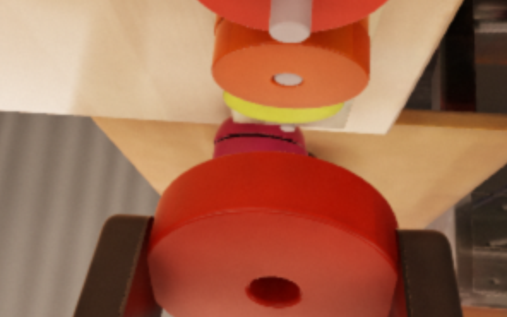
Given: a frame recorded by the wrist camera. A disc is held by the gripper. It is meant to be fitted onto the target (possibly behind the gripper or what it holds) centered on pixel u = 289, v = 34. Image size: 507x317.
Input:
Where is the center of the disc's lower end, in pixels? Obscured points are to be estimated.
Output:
[274, 233]

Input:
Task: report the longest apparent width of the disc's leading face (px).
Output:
244

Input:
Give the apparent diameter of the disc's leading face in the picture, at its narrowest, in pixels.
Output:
146

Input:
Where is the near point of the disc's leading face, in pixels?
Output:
[280, 149]

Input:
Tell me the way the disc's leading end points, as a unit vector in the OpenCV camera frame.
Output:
[0.13, -0.70, 0.70]

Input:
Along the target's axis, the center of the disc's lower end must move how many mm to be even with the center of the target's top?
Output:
32.1 mm

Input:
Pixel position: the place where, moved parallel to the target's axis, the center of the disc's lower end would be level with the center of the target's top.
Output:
[287, 46]

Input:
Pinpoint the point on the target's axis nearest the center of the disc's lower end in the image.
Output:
[275, 229]

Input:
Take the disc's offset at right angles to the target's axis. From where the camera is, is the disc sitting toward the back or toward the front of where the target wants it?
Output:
back

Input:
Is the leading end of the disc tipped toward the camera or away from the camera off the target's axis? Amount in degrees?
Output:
27.2° away

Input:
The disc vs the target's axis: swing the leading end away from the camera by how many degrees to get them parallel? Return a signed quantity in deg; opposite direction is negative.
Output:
-27.2

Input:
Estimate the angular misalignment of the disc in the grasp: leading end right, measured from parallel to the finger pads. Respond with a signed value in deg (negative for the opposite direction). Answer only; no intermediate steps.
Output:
0.2
